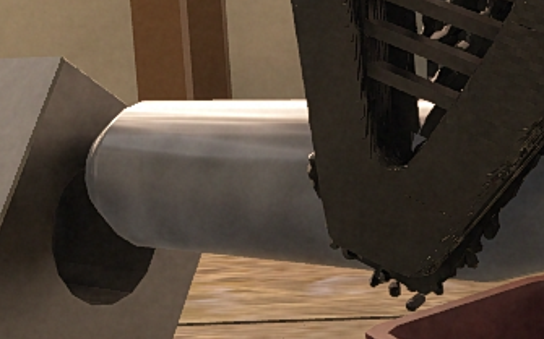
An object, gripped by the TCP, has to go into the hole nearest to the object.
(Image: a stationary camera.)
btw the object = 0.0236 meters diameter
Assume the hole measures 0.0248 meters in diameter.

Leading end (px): [115, 172]
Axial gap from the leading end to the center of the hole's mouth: 3 mm
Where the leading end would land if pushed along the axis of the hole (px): [103, 171]
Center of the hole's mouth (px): [106, 232]
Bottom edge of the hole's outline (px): [100, 306]

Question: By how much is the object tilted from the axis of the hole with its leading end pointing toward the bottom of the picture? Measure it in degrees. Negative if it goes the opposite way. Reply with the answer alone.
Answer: 0

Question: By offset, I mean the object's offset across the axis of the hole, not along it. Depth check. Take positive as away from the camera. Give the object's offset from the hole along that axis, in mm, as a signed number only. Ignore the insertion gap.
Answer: -2

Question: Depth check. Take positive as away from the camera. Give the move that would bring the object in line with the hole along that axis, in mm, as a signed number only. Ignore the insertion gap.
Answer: +2
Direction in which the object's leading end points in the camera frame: [-0.75, -0.05, 0.66]
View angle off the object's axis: 45°
